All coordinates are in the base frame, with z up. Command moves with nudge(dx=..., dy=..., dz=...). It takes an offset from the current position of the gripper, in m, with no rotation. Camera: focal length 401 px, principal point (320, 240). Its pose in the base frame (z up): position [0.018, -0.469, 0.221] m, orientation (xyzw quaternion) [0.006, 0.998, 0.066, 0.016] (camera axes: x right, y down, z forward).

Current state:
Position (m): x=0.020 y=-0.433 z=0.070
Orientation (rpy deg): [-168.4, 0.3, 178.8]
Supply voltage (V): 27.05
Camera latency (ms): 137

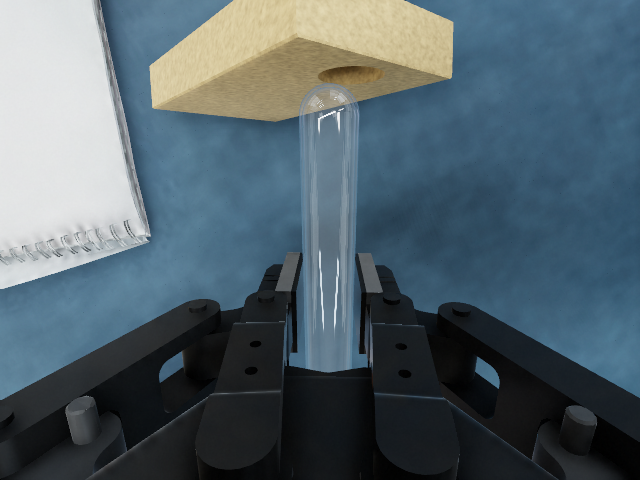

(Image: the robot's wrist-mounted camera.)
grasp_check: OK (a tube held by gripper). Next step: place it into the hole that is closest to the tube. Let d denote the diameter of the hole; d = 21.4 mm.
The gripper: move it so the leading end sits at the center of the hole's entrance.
nudge(dx=-0.007, dy=-0.003, dz=-0.004)
